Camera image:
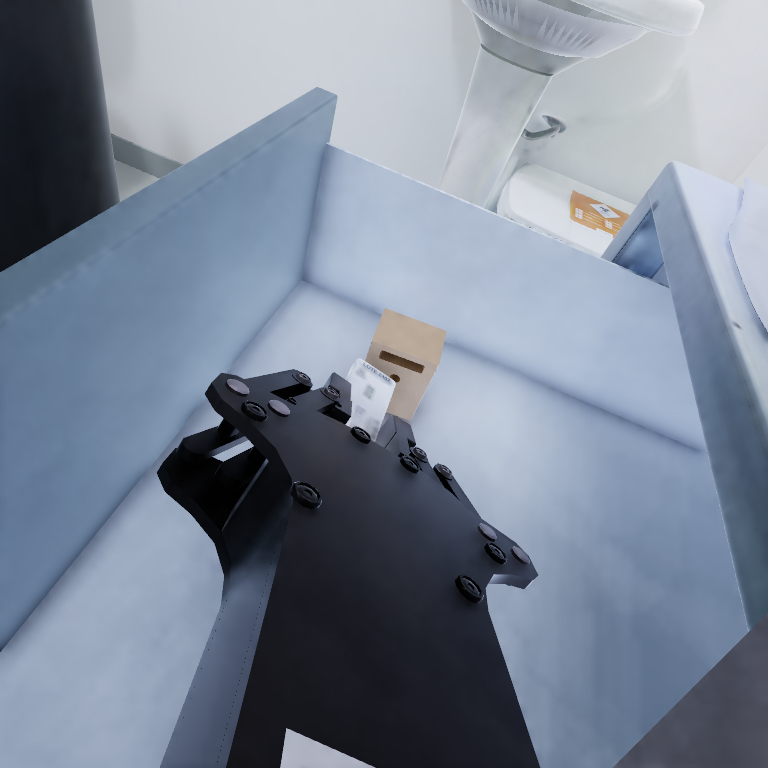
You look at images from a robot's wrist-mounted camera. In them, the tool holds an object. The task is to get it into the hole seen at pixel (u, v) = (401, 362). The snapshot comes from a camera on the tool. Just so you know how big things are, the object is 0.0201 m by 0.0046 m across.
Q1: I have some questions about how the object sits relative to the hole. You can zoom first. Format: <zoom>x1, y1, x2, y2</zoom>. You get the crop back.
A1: <zoom>280, 320, 450, 490</zoom>
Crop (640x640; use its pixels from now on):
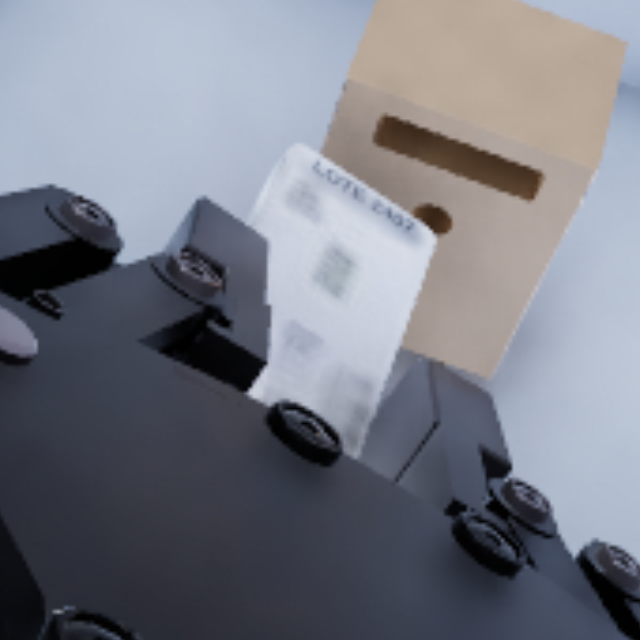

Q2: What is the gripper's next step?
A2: Tilt the object's tail end 6 deg away from the camera, pivoting on its leading end. Twist it 15 deg counterclockwise, as seen from its tail end. Move the object 9.5 mm right. Then guide it straight in.

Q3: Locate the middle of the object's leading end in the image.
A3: [359, 197]

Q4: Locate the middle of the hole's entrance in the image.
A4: [458, 158]

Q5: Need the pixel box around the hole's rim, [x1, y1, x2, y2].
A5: [370, 112, 546, 203]

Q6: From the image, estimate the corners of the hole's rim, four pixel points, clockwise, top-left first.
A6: [381, 112], [546, 173], [532, 203], [370, 143]

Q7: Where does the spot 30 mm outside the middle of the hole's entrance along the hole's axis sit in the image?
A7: [401, 340]

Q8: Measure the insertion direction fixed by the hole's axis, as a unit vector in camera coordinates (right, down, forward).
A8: [0.23, -0.68, 0.70]

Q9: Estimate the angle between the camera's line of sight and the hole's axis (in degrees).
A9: 43

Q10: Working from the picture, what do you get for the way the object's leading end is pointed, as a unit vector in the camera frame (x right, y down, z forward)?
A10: [0.23, -0.60, 0.77]

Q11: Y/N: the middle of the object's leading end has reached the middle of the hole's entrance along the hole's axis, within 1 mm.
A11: no

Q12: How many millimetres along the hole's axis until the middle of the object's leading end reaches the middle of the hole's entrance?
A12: 11.0 mm

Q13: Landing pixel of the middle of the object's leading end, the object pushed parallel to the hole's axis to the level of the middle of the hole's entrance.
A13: [381, 135]
